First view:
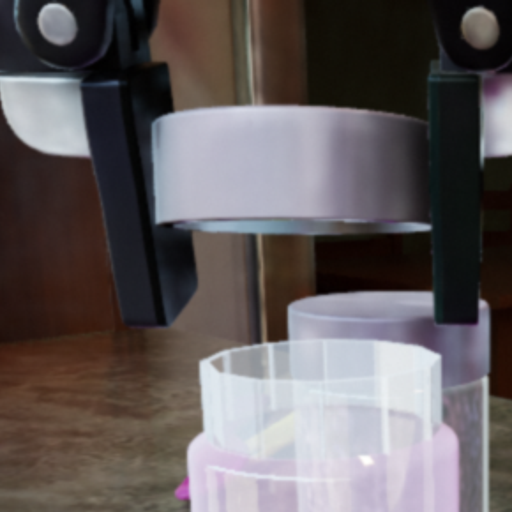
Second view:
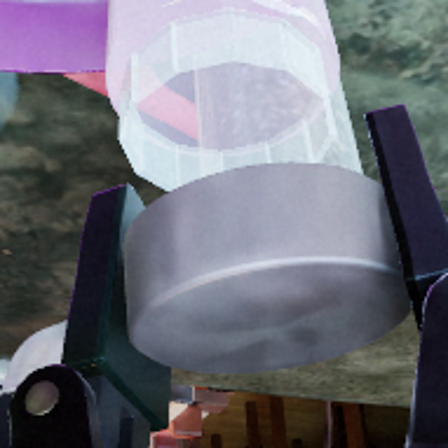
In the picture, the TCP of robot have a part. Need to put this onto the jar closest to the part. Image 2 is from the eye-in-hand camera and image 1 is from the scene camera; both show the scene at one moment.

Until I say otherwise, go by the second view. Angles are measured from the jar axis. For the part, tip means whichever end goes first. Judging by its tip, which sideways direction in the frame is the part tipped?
Left
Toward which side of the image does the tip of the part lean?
Left
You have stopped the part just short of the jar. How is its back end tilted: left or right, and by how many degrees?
Right, 2°
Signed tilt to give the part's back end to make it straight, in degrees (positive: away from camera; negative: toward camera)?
-6°
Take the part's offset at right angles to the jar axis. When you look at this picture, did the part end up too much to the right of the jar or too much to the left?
right
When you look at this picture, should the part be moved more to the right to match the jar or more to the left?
left
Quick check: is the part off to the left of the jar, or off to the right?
It's off to the right.
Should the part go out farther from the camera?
No
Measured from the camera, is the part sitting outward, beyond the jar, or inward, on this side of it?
Outward
